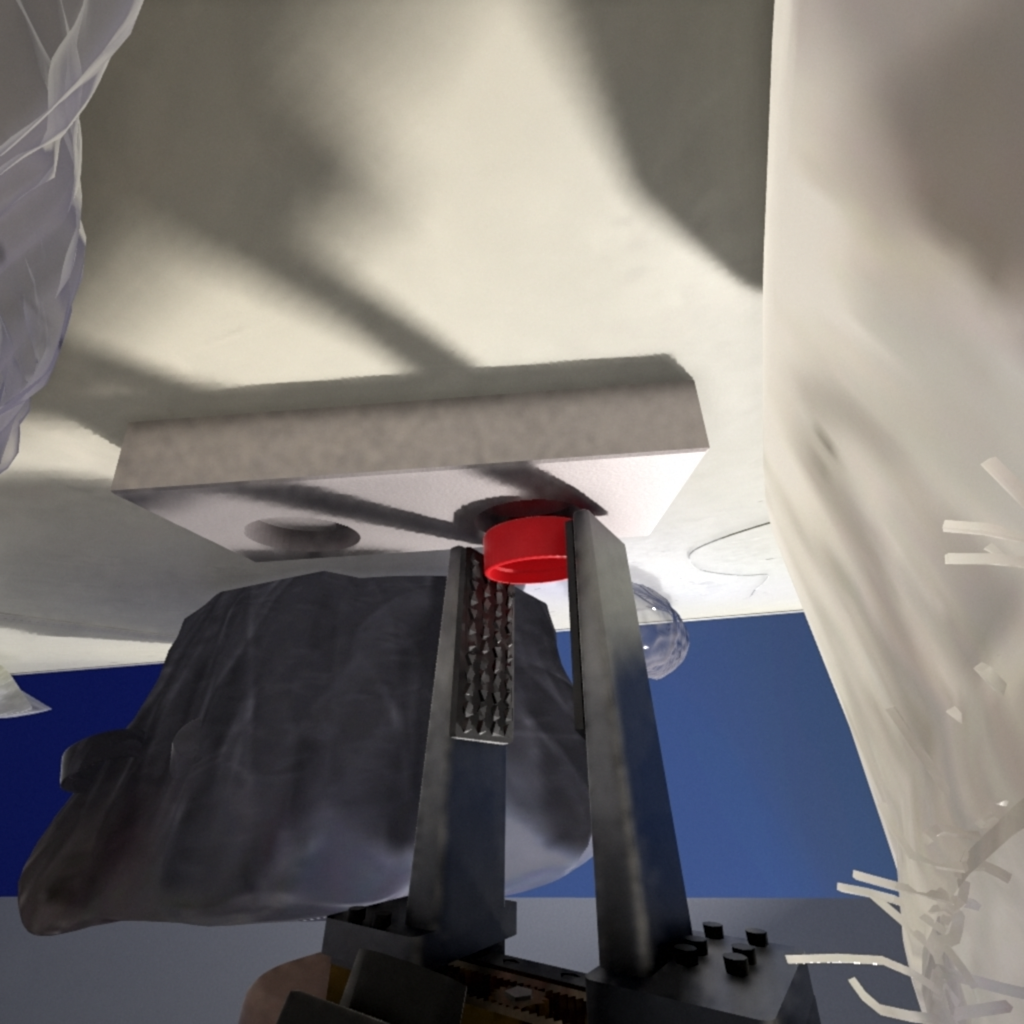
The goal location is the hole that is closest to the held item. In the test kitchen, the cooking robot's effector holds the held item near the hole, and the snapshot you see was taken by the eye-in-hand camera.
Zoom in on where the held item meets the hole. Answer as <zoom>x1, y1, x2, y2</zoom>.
<zoom>380, 350, 620, 590</zoom>
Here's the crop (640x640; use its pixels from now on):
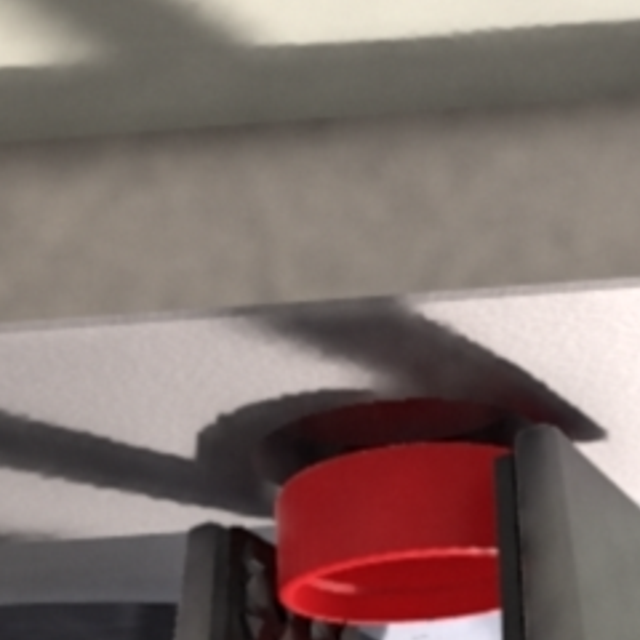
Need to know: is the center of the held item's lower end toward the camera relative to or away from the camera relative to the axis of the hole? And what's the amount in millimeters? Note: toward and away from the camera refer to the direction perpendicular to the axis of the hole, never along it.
away, 3.4 mm
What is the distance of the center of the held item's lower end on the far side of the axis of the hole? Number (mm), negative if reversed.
3.4
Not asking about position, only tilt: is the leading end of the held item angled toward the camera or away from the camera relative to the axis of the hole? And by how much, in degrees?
0 degrees
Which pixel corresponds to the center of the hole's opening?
[397, 454]
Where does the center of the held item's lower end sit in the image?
[414, 488]
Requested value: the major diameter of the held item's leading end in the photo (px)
280 px
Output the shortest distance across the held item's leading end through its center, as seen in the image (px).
89 px
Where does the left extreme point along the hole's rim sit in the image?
[252, 465]
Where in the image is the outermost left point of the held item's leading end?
[275, 499]
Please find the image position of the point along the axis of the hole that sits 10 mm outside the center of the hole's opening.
[403, 544]
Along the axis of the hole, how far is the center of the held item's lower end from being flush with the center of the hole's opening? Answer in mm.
2.9 mm
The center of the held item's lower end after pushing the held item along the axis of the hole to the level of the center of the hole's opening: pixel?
[412, 464]
